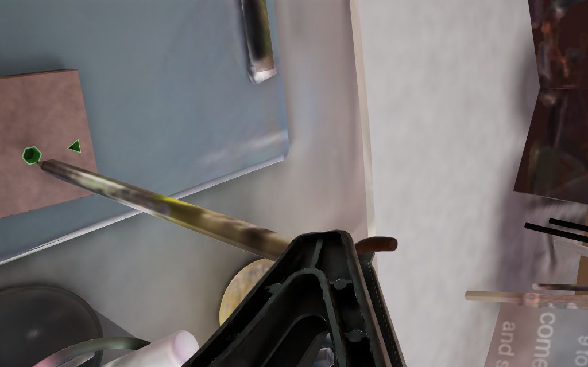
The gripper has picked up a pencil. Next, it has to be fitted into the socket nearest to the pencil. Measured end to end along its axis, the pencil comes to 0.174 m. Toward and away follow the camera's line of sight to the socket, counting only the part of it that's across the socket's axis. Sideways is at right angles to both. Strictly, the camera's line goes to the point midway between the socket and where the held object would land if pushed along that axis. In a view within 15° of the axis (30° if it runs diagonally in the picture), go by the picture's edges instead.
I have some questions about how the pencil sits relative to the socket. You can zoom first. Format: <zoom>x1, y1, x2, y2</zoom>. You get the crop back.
<zoom>0, 130, 100, 230</zoom>
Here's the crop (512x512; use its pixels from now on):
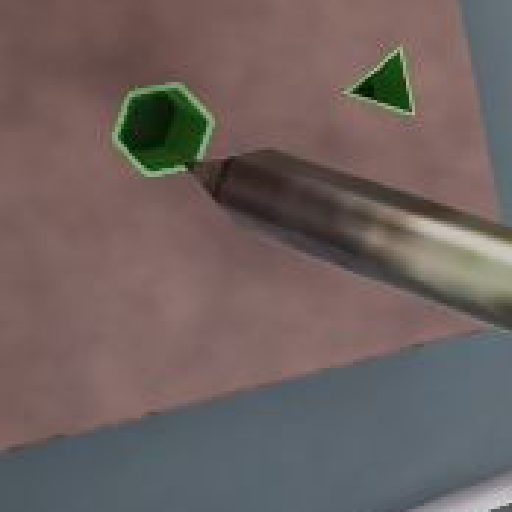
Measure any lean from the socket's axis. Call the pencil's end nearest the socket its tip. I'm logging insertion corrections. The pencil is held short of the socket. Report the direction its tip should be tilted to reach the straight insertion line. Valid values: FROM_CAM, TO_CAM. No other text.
FROM_CAM
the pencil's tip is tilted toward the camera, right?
yes
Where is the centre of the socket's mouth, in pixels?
(163, 129)
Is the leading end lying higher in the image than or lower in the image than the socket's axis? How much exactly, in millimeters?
Lower, 1.8 mm
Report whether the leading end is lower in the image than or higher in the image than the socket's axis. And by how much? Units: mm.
Lower, 1.8 mm
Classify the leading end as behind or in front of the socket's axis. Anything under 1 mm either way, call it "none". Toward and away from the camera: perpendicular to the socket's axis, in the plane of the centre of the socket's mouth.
Behind
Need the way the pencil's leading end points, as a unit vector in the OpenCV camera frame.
[-0.72, -0.17, 0.67]
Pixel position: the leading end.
(187, 164)
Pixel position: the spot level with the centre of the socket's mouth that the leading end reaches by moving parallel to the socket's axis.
(171, 156)
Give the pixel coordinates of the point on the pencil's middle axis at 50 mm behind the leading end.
(452, 258)
